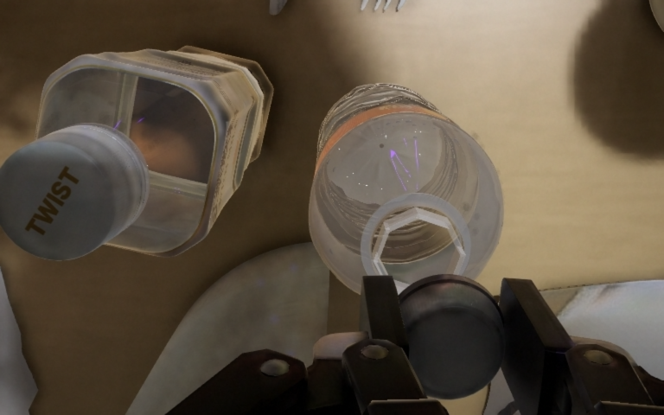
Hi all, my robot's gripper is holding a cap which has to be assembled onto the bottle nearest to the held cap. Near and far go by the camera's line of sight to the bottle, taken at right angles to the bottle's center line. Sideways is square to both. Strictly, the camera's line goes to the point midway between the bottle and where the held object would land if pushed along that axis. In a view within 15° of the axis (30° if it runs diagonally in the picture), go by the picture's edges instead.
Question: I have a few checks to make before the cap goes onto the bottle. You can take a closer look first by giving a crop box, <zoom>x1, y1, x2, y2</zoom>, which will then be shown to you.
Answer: <zoom>260, 105, 570, 415</zoom>
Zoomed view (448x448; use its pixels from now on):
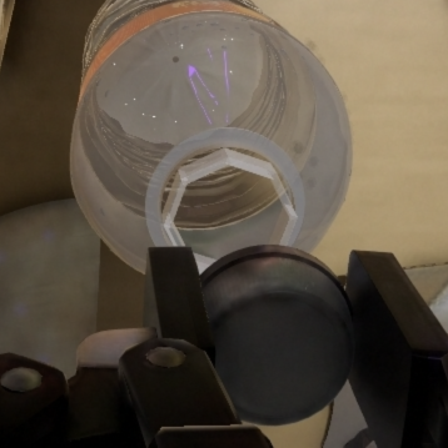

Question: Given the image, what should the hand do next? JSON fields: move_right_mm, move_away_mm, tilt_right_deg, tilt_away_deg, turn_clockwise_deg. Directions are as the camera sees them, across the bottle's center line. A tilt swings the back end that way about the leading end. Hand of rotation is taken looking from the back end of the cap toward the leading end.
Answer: {"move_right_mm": 0.4, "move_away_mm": -13.6, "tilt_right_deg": 0, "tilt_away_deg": -4, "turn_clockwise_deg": 0}
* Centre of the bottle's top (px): (230,221)
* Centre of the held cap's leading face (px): (265,324)
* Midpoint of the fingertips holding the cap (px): (262,301)
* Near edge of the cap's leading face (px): (237,249)
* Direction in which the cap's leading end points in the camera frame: [-0.01, -0.31, 0.95]
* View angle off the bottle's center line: 19 deg

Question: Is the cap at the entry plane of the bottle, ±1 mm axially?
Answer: No
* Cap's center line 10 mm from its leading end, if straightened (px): (274,350)
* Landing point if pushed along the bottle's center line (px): (251,287)
